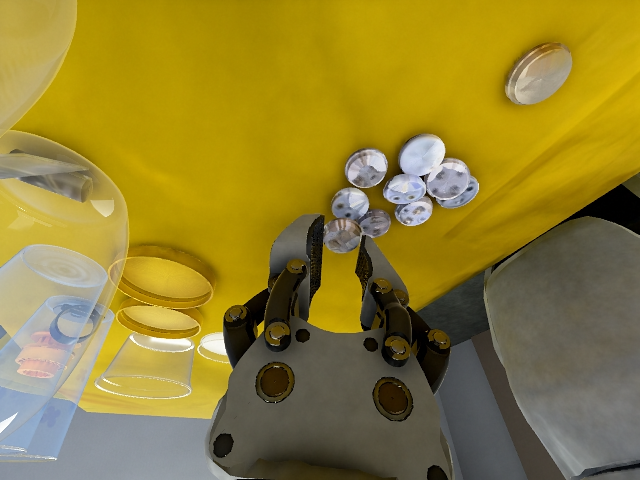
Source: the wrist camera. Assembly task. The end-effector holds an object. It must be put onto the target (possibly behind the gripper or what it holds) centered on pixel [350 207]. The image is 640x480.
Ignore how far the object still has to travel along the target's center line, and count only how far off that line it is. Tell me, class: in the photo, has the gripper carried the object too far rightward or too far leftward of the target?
It has carried it too far leftward.
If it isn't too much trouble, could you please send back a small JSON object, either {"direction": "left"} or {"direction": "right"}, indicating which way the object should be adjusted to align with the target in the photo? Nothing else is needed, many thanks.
{"direction": "right"}
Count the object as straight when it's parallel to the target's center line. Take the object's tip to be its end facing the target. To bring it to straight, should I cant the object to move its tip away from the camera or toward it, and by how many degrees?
Tip toward the camera, 9°
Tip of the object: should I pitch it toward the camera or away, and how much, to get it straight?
Toward, 9°
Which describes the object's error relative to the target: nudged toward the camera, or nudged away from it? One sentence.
It's nudged away from the camera.
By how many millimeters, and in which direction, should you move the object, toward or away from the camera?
5.6 mm toward the camera
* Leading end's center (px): [341, 233]
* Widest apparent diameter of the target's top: 38 px
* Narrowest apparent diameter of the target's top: 28 px
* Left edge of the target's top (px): [330, 209]
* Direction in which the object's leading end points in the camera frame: [-0.01, -0.63, 0.78]
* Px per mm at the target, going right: 1.5
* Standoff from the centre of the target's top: 18.0 mm
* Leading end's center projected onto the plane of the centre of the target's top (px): [339, 214]
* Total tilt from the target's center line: 9°
